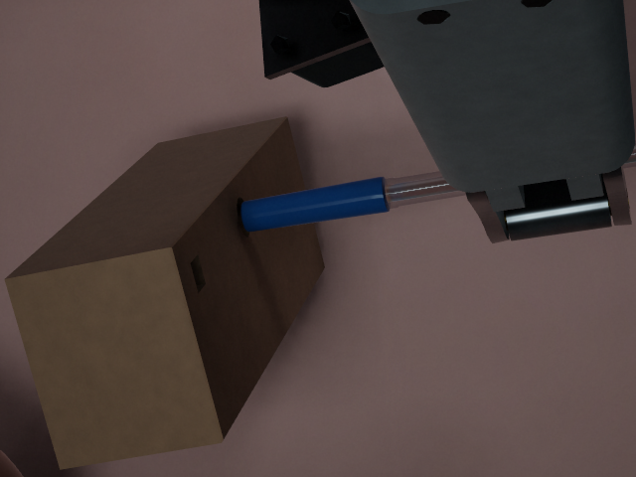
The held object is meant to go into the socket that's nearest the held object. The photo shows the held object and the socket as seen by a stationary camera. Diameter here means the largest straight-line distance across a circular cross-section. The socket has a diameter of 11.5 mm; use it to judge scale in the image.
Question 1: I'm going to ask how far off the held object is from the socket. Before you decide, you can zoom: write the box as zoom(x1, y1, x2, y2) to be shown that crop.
zoom(190, 130, 350, 290)
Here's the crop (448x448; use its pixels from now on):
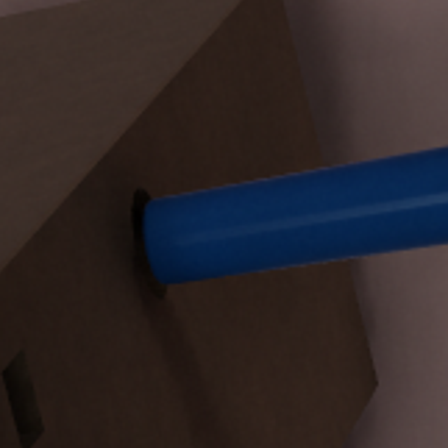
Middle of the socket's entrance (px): [150, 243]
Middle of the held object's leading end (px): [152, 243]
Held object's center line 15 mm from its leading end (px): [296, 219]
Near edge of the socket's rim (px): [135, 246]
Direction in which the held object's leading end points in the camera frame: [-0.96, 0.15, 0.22]
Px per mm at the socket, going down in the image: 9.9
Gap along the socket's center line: 2.1 mm
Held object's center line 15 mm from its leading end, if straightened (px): [295, 215]
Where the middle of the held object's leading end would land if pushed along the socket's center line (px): [133, 247]

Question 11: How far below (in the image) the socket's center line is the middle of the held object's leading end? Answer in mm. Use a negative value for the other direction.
0.0

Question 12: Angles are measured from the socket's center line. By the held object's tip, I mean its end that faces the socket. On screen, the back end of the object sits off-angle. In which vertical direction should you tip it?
Up

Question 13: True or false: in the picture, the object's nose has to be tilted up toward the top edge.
False

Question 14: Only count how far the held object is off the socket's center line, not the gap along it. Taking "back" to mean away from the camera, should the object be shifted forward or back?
back

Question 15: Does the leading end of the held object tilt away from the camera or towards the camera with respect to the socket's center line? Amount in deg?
1° towards
